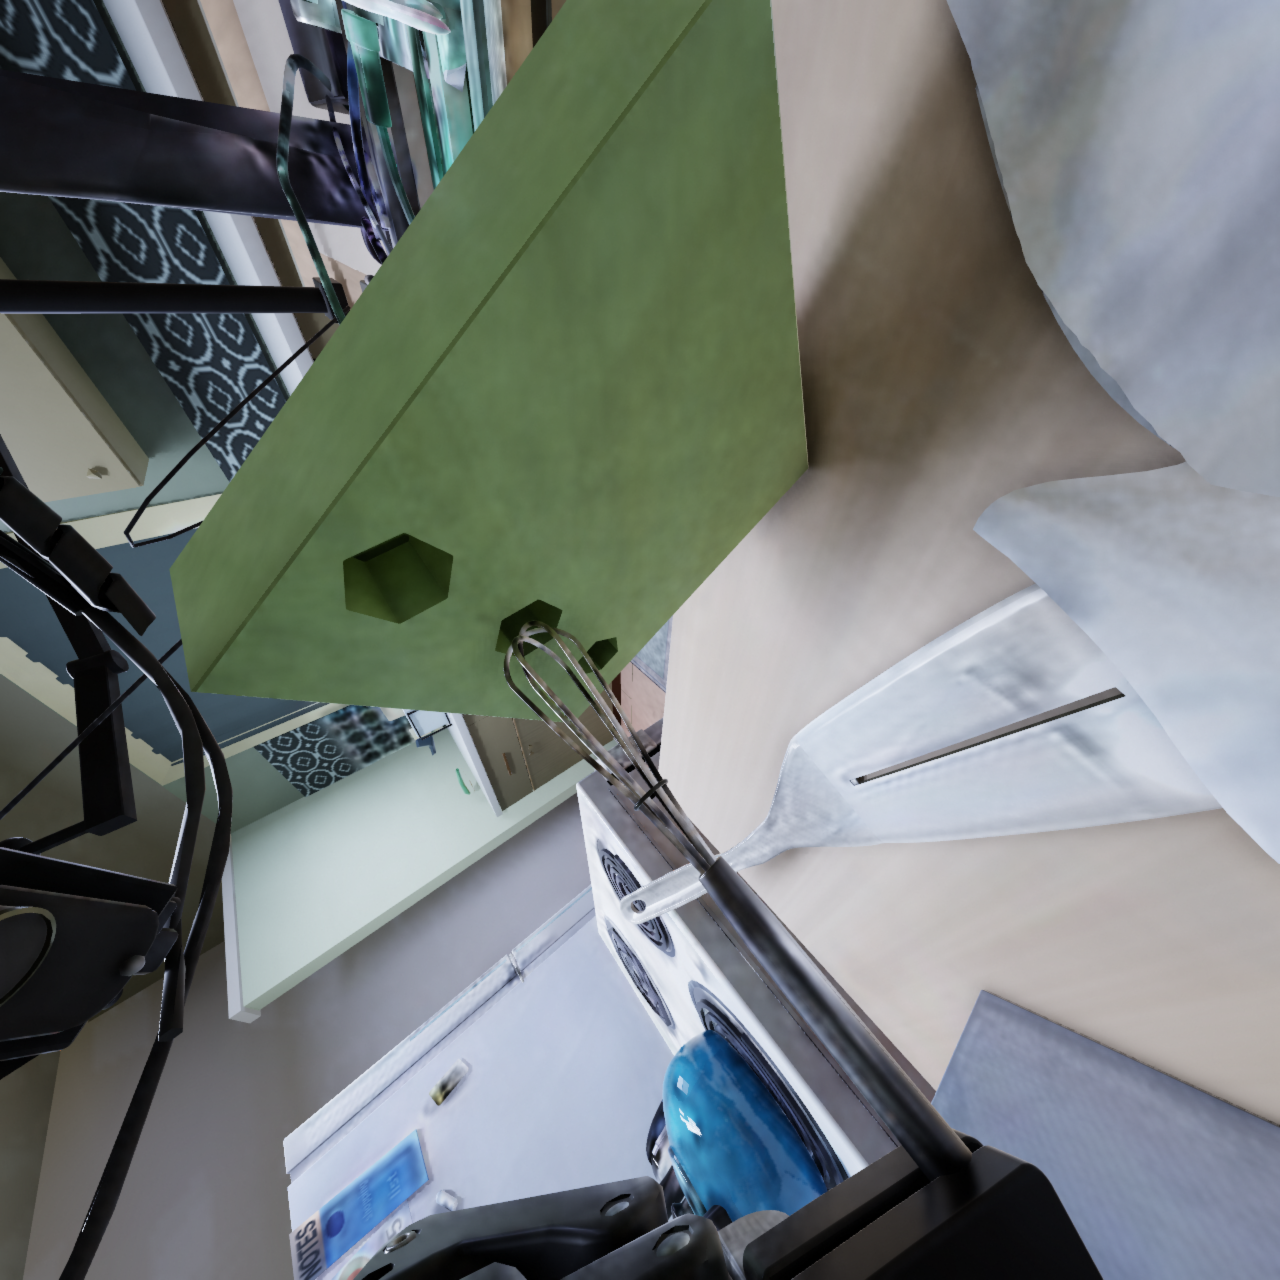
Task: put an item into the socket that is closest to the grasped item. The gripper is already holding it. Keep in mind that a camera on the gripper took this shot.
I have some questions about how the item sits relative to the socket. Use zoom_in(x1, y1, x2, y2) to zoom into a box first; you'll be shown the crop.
zoom_in(360, 460, 770, 870)
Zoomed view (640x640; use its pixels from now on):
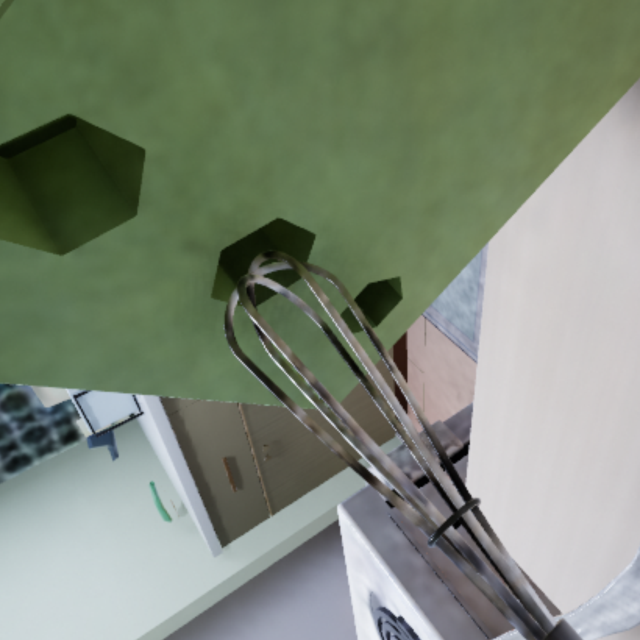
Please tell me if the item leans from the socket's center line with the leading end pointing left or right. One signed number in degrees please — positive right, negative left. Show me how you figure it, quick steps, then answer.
Leading end at [250, 268]
50 mm back along its center line: [464, 535]
If it were straight, that would be at [455, 538]
The difference has a component of 8.3 px right
At about 8.49 px/mm, that's 8.3 / 8.49 = 1.0 mm
Its back end leans asin(1.0 / 50) = 1° that way, so its leading end points left
Answer: -1
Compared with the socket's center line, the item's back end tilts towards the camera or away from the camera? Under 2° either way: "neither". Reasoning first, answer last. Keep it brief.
If it were straight, the item would be seen about 52° from end-on
It's seen about 56° from end-on
Its back end leans 56 - 52 = 4° away from the camera, so its leading end points towards the camera
Answer: away
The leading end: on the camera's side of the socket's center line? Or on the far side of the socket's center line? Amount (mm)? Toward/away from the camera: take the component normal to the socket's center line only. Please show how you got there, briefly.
Leading end at [250, 268], socket at [265, 265]
Gap along the axis ≈ 3.3 mm
Pushed straight in, it lands at [239, 255]
Its miss has a component of 22.6 px towards the camera
Scale that way ≈ 3.98 px/mm
Offset = 22.6 / 3.98 = 5.7 mm
Answer: camera's side, 5.7 mm
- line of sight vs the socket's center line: 52°
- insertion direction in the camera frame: [-0.62, -0.64, 0.45]
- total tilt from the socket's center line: 4°
